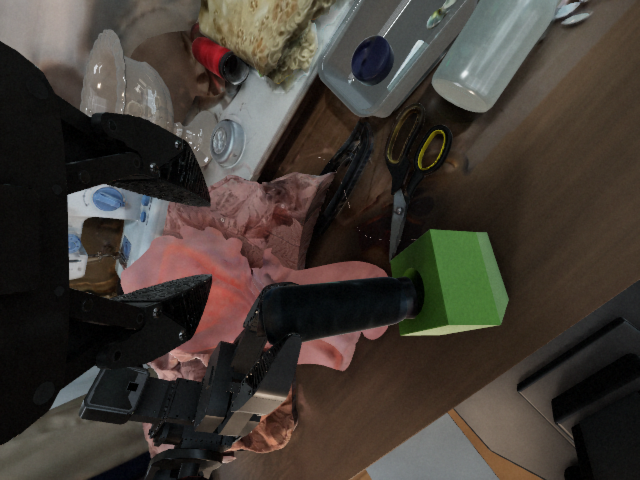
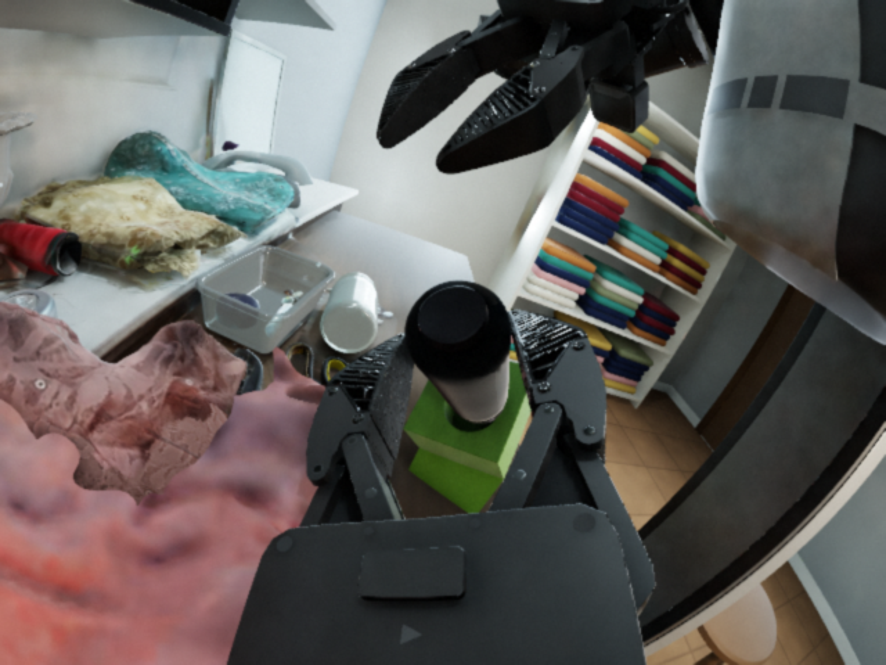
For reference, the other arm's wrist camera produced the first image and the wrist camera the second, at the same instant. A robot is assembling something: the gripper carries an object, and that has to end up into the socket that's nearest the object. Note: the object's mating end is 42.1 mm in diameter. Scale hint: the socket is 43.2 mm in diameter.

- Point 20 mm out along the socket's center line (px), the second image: (467, 392)
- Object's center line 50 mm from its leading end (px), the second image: (472, 377)
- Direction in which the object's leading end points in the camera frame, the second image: [0.18, 0.43, 0.88]
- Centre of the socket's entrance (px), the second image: (472, 404)
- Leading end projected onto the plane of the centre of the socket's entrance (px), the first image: (414, 297)
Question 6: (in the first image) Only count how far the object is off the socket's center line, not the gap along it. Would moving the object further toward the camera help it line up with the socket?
No
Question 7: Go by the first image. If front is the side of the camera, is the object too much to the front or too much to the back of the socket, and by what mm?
Too much to the front, 5 mm.
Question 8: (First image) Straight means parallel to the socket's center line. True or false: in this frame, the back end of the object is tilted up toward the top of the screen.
False
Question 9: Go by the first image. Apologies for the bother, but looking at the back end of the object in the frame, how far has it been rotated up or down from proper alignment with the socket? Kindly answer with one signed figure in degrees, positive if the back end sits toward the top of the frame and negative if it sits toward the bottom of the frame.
-9°
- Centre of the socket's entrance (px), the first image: (411, 291)
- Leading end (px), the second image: (480, 399)
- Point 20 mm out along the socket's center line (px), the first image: (390, 291)
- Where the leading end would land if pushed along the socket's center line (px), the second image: (481, 402)
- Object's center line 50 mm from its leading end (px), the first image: (354, 305)
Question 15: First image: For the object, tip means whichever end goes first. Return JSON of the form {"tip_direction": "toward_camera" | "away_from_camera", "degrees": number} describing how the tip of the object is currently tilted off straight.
{"tip_direction": "toward_camera", "degrees": 7}
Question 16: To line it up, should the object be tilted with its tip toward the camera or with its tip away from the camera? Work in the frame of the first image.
Tilt it 7° with its tip away from the camera.
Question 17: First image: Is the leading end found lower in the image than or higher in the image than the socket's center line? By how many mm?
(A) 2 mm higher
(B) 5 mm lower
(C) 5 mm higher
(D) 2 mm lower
B
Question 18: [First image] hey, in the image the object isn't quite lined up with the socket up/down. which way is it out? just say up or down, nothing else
down
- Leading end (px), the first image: (409, 296)
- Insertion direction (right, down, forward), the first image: [0.98, 0.05, 0.18]
